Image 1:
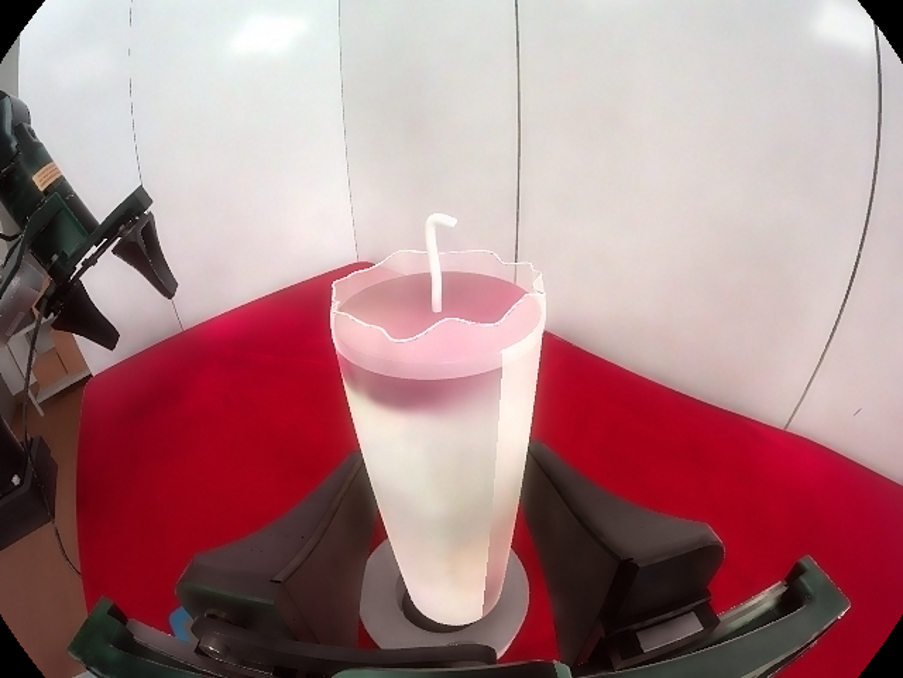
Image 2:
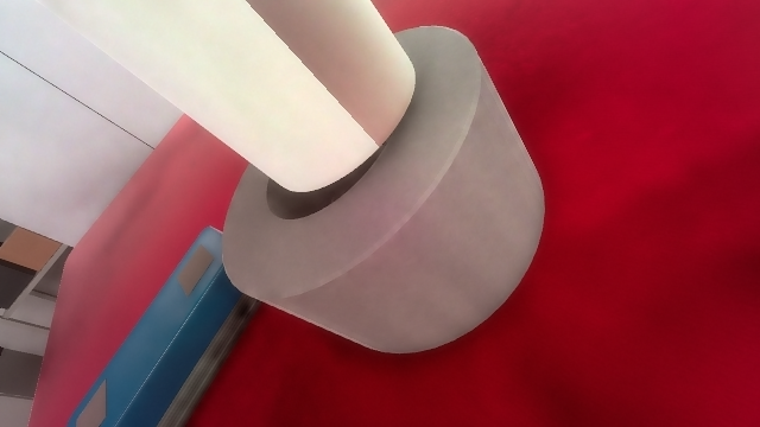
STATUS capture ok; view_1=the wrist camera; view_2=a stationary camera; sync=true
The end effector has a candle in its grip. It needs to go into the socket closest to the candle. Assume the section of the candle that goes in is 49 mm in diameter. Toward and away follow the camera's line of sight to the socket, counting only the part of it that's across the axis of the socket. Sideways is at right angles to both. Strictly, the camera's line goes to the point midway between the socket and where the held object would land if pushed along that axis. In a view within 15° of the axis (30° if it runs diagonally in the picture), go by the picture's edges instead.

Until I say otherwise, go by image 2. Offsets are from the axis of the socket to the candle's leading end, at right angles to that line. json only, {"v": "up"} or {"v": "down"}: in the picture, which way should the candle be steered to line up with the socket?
{"v": "down"}

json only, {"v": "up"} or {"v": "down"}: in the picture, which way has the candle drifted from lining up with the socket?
{"v": "up"}

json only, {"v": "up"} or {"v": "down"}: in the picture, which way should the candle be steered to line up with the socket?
{"v": "down"}
